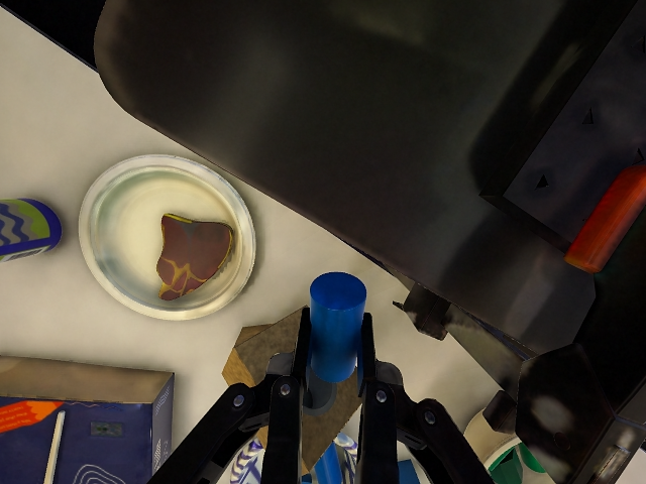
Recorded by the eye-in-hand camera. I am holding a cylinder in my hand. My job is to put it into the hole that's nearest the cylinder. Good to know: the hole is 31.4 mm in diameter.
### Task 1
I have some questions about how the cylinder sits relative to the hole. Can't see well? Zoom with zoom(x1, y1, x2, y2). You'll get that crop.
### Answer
zoom(240, 254, 470, 484)
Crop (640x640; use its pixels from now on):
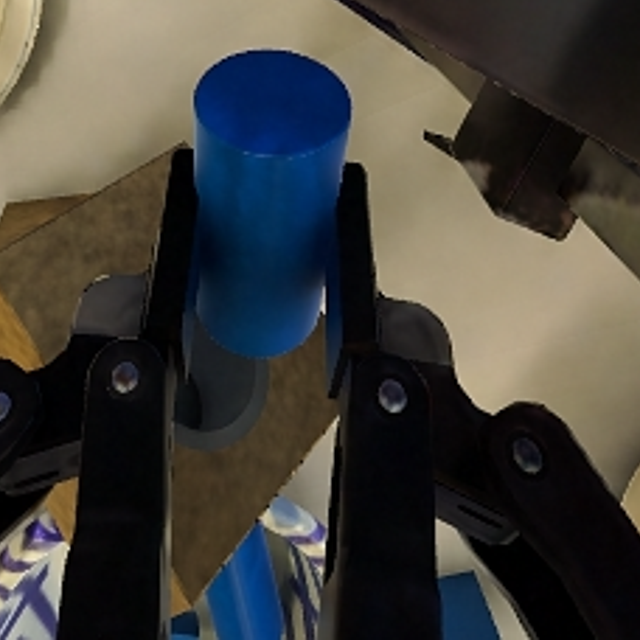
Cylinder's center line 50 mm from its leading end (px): (268, 136)
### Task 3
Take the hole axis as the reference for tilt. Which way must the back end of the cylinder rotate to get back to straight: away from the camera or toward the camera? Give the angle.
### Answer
Away from the camera, 11°
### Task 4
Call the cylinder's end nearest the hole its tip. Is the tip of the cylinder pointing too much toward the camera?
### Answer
No
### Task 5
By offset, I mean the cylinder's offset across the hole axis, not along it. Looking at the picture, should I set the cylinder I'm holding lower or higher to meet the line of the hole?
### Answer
lower
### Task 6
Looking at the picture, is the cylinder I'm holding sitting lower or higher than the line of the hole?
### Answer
higher
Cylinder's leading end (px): (257, 295)
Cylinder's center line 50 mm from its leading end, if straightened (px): (375, 181)
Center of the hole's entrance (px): (200, 359)
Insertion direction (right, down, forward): [-0.41, 0.70, 0.58]
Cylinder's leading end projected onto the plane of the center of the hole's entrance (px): (200, 350)
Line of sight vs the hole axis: 30°
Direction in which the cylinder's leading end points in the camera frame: [-0.02, 0.86, 0.52]
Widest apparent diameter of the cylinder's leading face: 127 px
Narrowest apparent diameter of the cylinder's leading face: 117 px
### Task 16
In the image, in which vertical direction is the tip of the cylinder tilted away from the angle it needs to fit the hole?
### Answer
Down
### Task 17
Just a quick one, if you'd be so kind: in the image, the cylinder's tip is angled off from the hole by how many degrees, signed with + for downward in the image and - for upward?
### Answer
+22°
